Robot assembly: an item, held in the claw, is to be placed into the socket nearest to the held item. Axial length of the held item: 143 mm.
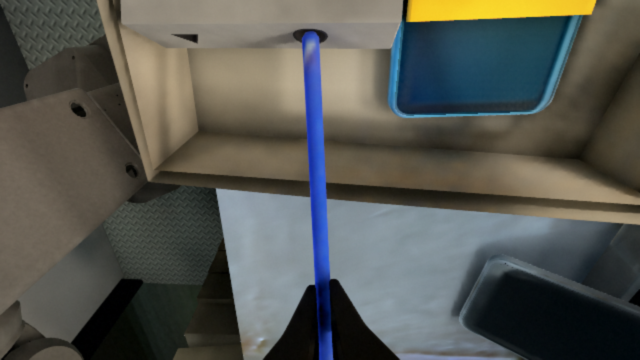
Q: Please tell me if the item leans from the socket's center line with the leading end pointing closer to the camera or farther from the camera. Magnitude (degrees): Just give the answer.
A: closer, 1 degree
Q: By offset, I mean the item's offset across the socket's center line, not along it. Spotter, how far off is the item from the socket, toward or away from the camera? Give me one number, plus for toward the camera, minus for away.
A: +4.2 mm
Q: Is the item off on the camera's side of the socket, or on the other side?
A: the camera's side
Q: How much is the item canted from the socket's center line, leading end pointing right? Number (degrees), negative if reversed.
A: -5
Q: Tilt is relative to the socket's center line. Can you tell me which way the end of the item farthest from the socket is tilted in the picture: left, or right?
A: Right
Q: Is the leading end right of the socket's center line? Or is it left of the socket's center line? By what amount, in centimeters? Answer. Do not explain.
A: left, 0.03 cm
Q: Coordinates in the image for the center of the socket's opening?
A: [310, 37]
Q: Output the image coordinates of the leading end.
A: [310, 32]
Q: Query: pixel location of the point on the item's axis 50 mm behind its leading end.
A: [317, 181]
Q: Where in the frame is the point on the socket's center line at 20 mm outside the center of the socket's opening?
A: [308, 96]
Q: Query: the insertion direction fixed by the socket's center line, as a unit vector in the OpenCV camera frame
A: [0.04, -0.99, -0.11]
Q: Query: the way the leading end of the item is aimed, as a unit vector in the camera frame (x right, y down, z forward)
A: [-0.05, -0.99, -0.14]
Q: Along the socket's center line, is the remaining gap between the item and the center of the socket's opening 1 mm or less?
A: yes
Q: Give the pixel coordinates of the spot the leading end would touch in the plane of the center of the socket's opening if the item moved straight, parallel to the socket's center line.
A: [310, 32]
